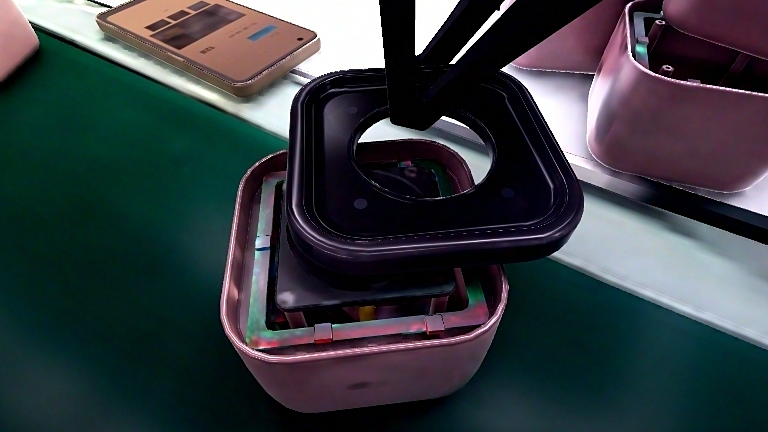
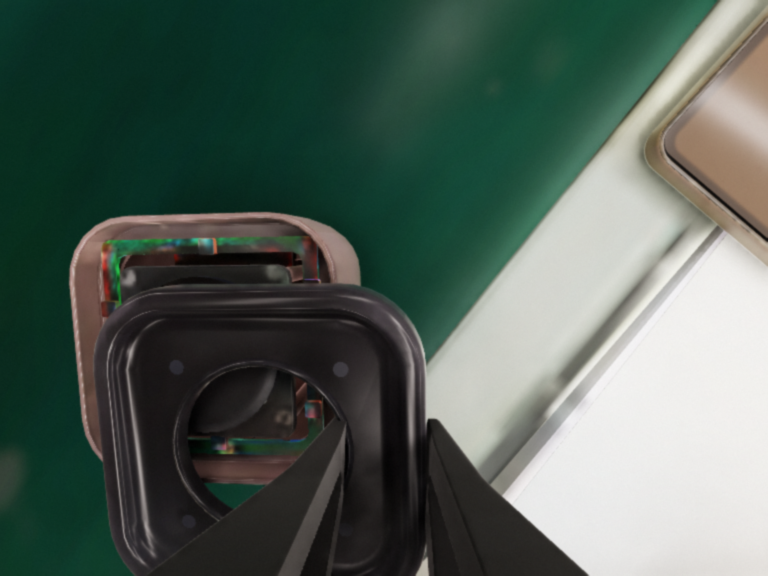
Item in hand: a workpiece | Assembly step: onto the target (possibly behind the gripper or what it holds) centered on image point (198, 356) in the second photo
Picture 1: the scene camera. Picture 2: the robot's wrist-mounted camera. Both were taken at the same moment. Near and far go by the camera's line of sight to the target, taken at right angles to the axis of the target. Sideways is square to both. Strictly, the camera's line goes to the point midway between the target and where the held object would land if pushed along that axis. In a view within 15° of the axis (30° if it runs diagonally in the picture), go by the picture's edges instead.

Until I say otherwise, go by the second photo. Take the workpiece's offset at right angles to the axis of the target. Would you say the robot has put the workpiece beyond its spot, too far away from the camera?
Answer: No

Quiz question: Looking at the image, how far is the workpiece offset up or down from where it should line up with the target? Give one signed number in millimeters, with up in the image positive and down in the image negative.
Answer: -31.3 mm

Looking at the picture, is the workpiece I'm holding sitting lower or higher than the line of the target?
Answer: lower
